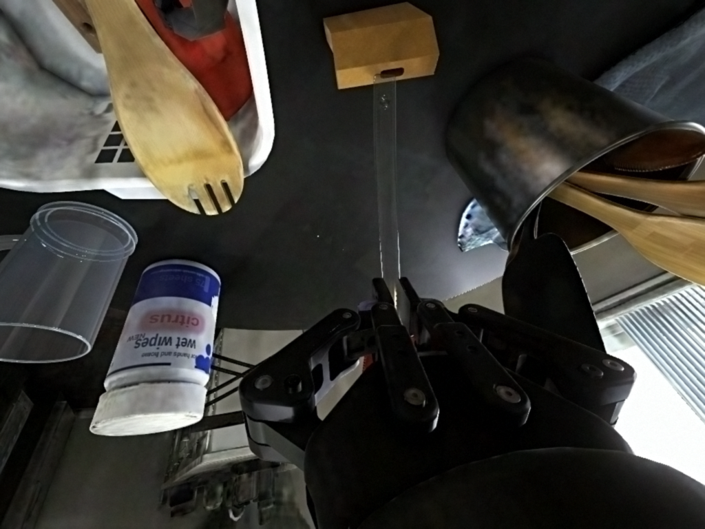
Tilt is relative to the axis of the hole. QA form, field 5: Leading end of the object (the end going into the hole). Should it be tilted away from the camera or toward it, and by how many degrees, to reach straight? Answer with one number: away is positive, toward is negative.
2.4°
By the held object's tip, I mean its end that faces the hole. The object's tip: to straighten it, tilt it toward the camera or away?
Away, by 2.4°.
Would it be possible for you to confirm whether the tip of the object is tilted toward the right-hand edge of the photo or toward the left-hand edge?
It is tilted toward the right-hand edge.
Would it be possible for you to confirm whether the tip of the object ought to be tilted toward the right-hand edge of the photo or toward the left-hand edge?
It ought to be tilted toward the left-hand edge.
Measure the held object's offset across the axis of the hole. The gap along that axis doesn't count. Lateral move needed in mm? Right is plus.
5 mm
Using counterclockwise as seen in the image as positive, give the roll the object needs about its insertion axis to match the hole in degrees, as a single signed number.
7.4
